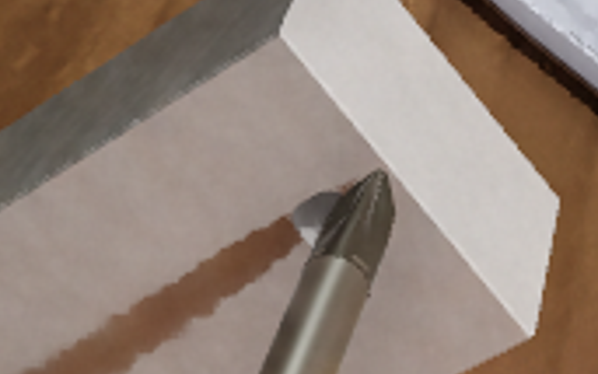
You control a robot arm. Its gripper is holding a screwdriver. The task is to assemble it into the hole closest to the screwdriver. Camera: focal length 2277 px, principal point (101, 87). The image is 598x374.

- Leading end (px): (381, 172)
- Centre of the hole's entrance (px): (329, 222)
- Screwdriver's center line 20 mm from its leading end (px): (318, 322)
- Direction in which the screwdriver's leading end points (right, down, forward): [0.35, -0.59, 0.73]
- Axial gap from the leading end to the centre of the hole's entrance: 1 mm
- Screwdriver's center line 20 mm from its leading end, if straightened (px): (341, 297)
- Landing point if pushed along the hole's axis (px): (382, 166)

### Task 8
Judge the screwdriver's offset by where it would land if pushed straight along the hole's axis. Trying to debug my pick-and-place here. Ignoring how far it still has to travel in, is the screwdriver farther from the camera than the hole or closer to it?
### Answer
Closer

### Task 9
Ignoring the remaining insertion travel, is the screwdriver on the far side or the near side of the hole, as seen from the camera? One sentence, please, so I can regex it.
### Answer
It is on the near side.

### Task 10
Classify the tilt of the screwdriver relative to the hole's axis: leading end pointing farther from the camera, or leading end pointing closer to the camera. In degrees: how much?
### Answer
Closer, 9.7°

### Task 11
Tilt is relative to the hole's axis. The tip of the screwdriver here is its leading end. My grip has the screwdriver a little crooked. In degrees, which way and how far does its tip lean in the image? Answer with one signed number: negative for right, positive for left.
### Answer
-3.1°

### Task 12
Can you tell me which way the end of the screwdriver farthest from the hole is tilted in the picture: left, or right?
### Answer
Left
